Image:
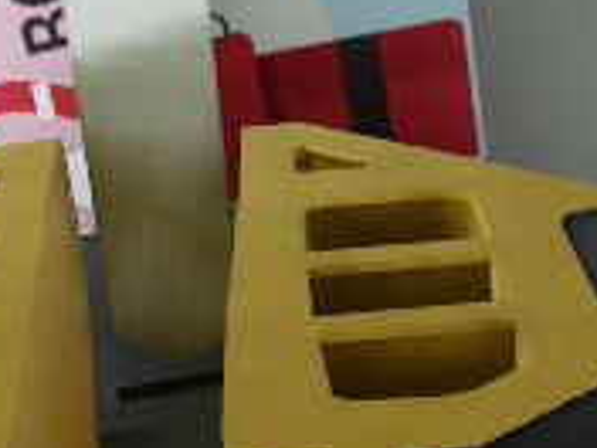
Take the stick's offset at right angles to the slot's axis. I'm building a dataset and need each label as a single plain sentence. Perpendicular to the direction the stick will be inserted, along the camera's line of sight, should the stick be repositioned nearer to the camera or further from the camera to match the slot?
It should be repositioned nearer to the camera.

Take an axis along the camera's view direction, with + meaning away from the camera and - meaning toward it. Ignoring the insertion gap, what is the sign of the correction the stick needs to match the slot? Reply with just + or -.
-

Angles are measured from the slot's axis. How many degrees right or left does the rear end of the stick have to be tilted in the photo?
4° left.

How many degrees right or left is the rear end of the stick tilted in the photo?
4° right.
